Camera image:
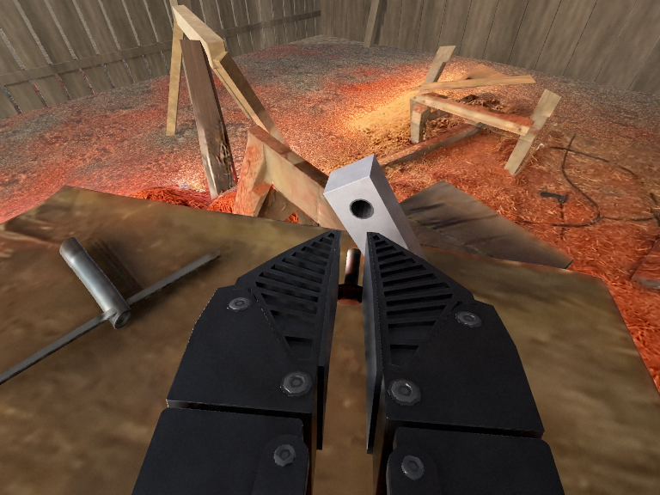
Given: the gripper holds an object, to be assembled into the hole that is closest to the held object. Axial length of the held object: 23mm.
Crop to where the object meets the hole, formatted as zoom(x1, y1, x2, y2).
zoom(280, 180, 450, 350)
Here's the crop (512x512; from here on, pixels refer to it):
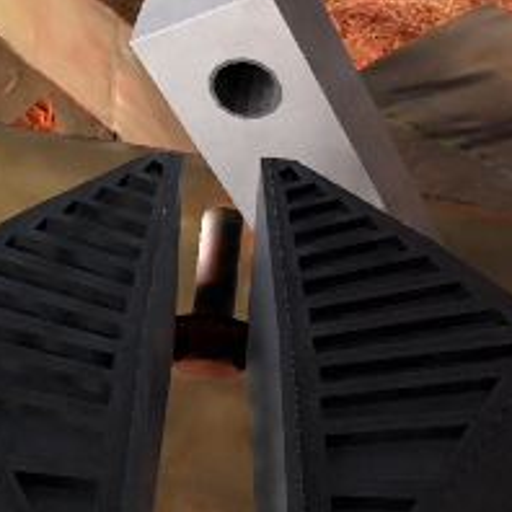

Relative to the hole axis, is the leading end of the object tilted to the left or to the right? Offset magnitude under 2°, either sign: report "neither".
Left
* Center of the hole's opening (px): [245, 89]
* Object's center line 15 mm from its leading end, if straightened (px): [207, 294]

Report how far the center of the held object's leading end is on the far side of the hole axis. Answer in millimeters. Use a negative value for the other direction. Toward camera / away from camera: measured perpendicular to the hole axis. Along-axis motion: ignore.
8.1

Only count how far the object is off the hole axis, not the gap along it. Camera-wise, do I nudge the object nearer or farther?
nearer
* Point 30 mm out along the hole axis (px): [215, 234]
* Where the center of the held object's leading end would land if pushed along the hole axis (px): [240, 132]

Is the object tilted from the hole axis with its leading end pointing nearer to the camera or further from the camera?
Nearer
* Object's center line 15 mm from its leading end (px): [215, 315]
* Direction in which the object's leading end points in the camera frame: [0.11, -0.89, 0.43]
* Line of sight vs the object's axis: 64.4°
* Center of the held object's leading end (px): [224, 213]
